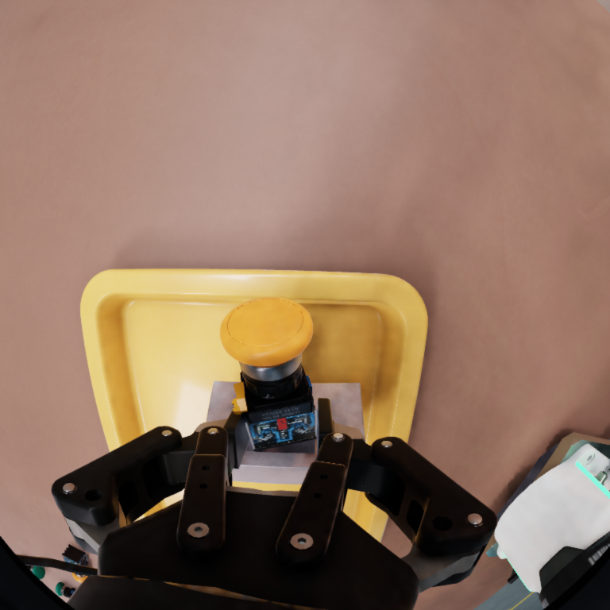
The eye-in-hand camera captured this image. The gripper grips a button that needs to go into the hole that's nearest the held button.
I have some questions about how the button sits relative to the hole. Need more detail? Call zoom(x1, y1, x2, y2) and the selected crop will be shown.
zoom(180, 310, 380, 510)
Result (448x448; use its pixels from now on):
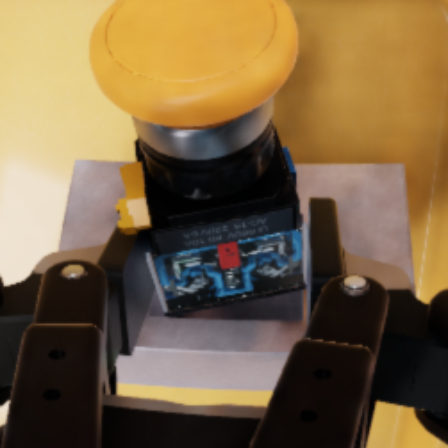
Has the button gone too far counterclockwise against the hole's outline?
Yes
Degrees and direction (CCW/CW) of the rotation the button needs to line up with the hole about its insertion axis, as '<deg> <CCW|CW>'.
14 CW
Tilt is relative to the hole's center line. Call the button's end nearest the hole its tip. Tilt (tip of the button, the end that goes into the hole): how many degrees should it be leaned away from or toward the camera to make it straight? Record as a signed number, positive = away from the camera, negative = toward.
11°
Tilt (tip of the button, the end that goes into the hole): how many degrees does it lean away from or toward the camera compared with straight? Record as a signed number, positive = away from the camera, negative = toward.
-11°
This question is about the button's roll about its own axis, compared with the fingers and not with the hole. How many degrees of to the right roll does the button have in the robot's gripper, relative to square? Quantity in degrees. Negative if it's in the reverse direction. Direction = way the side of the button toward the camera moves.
15
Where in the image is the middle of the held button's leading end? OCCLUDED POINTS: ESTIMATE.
(227, 258)
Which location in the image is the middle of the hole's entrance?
(228, 264)
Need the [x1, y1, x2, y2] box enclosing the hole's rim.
[149, 211, 303, 320]
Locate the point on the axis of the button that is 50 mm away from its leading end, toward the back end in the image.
(205, 126)
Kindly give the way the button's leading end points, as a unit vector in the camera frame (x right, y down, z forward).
[0.04, 0.82, 0.58]
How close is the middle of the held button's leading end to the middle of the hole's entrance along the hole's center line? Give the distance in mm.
3.6 mm
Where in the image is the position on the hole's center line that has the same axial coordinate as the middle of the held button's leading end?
(227, 259)
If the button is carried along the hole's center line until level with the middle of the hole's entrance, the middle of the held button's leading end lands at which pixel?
(228, 263)
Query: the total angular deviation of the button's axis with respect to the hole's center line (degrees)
11 degrees
